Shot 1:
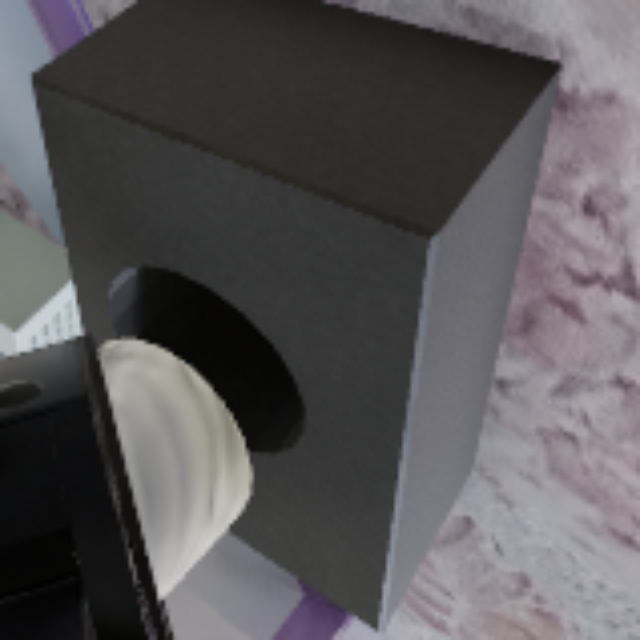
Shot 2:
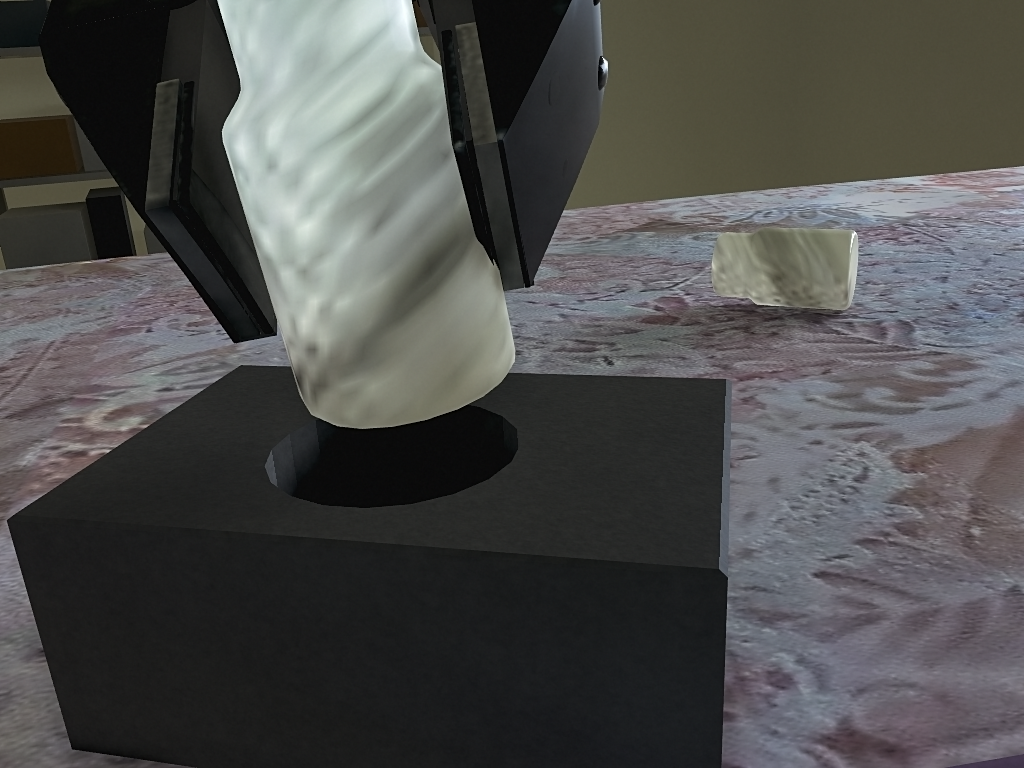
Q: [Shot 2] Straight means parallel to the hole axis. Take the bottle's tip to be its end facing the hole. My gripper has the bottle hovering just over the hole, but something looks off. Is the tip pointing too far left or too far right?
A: Too far right.
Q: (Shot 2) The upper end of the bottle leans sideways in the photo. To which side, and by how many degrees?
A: Left, 8°
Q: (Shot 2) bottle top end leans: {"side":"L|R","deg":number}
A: {"side":"L","deg":8}
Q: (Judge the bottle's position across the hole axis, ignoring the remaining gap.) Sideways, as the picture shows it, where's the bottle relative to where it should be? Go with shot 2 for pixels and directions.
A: Too far right
